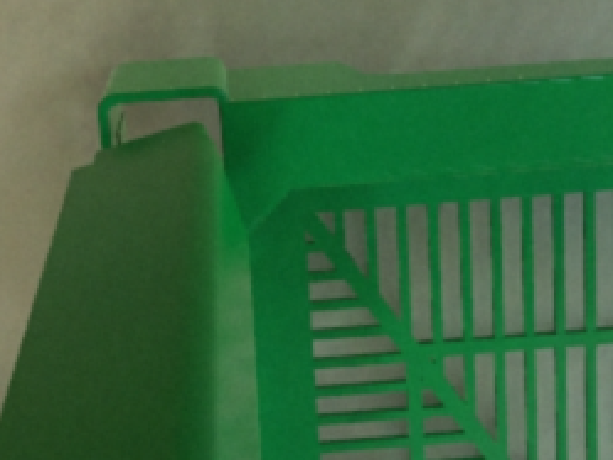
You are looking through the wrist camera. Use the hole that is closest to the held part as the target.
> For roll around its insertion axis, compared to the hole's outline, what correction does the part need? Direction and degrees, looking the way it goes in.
Clockwise 14°
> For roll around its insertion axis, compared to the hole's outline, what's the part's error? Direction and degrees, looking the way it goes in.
Counterclockwise 14°
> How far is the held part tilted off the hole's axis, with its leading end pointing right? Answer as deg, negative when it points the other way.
0
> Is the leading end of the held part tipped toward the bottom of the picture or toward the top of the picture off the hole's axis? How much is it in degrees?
Up, 4 degrees
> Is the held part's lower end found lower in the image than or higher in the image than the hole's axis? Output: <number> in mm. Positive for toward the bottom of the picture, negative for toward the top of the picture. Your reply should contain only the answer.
+3
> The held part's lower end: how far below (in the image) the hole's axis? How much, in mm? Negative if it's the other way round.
+3
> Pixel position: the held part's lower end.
[166, 184]
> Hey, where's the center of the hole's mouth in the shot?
[167, 154]
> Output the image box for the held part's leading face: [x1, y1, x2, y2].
[96, 117, 236, 249]
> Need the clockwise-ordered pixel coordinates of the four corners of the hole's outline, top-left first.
[106, 104], [218, 95], [227, 203], [117, 212]
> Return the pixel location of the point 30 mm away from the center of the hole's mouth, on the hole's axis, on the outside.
[161, 212]
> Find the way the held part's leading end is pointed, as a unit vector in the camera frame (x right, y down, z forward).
[-0.01, -0.33, 0.95]
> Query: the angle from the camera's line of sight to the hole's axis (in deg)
14 degrees
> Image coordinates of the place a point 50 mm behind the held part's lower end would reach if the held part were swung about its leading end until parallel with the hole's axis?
[154, 306]
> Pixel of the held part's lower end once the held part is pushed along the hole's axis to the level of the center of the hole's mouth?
[168, 171]
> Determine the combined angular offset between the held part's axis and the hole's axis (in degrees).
4 degrees
